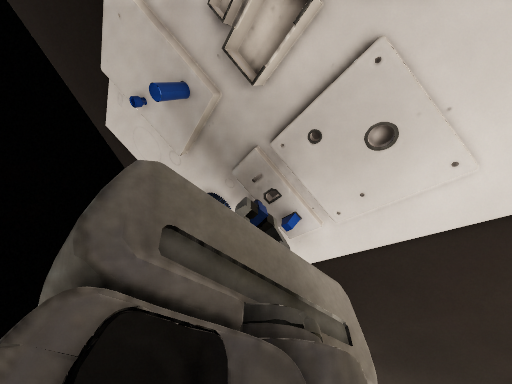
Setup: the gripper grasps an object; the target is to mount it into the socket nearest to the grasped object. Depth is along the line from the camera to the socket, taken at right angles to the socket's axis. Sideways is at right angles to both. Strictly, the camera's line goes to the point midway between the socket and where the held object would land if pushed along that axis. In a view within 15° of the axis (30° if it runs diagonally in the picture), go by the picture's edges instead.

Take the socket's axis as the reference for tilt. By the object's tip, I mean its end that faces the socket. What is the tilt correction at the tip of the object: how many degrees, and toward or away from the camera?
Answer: 22.4° toward the camera
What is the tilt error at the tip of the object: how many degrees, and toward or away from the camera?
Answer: 22.4° away from the camera
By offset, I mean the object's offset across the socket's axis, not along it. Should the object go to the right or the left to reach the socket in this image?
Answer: The right
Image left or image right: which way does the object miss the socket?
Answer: Image left
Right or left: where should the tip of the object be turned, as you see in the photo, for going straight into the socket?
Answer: right
